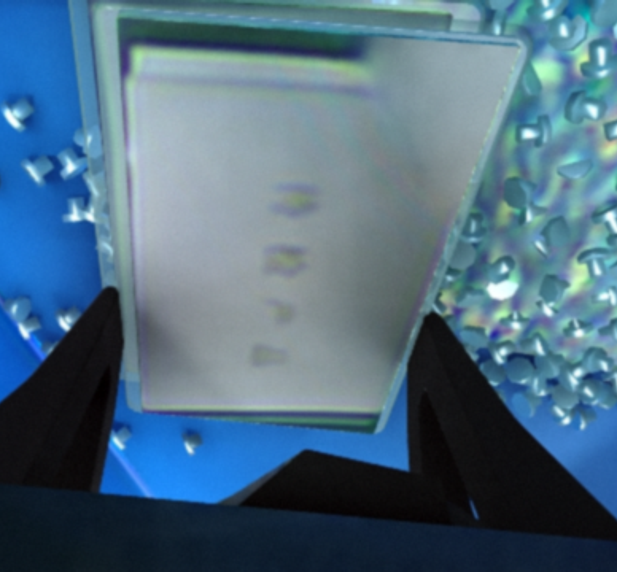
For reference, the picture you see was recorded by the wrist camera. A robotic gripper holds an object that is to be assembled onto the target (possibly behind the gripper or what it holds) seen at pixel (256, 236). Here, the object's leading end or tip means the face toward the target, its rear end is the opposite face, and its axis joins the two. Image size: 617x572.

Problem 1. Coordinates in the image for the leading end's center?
[275, 268]

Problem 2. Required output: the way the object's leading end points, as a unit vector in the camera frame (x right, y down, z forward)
[0.09, -0.74, 0.67]

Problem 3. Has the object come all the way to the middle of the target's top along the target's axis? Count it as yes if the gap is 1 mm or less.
no

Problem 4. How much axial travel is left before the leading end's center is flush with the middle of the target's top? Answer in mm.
8.5 mm

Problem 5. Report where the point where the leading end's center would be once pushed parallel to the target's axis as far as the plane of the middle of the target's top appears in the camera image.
[277, 239]

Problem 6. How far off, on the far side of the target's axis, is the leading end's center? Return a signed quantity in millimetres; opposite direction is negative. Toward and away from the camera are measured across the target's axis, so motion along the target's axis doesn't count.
+0.3

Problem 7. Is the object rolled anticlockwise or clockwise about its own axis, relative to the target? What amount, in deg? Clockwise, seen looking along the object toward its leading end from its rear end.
clockwise, 2 deg

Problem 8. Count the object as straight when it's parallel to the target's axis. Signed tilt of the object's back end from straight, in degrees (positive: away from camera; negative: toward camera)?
+6°

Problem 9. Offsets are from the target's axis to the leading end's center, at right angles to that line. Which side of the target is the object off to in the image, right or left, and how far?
Right, 3.9 mm

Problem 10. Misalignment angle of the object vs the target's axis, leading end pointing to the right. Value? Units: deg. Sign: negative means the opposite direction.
-1

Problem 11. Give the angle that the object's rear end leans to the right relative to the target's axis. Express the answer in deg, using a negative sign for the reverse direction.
+1
